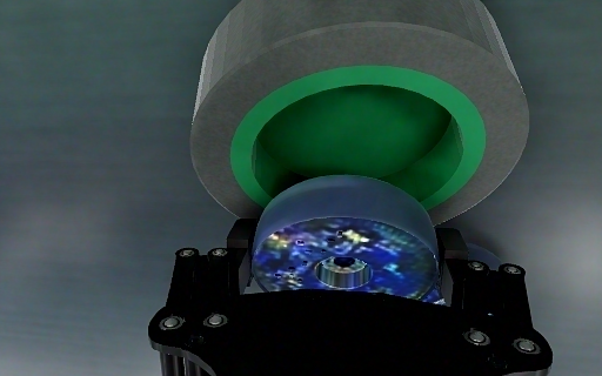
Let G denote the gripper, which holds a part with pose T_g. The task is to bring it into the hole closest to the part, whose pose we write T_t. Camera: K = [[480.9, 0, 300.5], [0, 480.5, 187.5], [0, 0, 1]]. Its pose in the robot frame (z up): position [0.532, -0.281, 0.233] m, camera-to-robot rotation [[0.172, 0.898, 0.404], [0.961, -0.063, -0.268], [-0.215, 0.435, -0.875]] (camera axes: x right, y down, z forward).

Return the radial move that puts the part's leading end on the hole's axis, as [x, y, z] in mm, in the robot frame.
[-28.5, 9.8, 15.0]
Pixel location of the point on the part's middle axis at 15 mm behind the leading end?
(343, 262)
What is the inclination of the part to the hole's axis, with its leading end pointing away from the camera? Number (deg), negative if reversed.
7
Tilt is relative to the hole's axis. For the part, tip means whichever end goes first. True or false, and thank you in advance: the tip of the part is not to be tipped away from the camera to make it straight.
True
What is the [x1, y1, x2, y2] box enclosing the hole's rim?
[250, 84, 462, 219]
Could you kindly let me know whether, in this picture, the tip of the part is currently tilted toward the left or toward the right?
The tip is tilted toward the right.
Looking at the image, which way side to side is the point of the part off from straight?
Right
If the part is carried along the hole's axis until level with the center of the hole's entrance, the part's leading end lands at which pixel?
(344, 219)
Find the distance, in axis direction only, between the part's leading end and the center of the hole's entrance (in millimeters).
4
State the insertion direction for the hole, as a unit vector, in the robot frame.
[-0.49, -0.11, -0.86]
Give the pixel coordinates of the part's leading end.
(344, 229)
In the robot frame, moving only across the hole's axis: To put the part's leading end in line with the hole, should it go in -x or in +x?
-x
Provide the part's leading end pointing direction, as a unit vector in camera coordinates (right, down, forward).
[0.08, -0.73, 0.68]
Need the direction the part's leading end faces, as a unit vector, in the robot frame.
[-0.37, -0.06, -0.93]
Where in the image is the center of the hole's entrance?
(355, 163)
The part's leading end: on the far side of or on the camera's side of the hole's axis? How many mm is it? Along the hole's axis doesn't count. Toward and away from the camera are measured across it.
33 mm to the far side
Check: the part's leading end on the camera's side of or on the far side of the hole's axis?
far side
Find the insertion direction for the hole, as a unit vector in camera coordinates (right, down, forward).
[-0.01, -0.81, 0.59]
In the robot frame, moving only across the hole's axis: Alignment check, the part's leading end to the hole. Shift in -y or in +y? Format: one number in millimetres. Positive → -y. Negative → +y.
-10
